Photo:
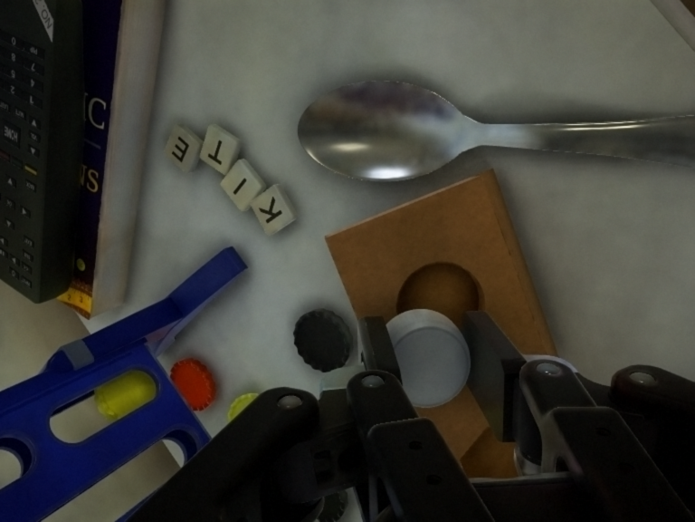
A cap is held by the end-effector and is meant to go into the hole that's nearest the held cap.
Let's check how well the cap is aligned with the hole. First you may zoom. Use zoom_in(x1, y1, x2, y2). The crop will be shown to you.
zoom_in(280, 210, 540, 470)
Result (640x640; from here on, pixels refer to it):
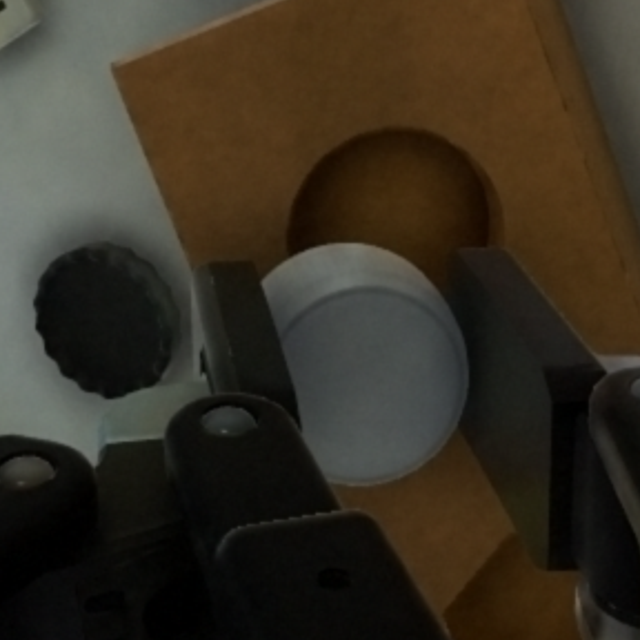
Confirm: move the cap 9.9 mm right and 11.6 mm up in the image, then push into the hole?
No. Swing the cap's rear end 3° up in the image, pivoting on its leading end. Then make that move, and guide it straight in.
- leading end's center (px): [342, 350]
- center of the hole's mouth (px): [396, 236]
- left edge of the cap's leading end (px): [232, 353]
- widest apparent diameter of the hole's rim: 221 px
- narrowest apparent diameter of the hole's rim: 213 px
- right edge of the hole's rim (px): [505, 235]
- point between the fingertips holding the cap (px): [347, 330]
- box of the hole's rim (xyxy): [287, 127, 505, 343]
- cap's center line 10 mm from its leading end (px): [359, 377]
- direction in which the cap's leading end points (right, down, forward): [-0.07, -0.16, 0.98]
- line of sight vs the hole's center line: 16°
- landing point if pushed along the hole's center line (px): [323, 320]
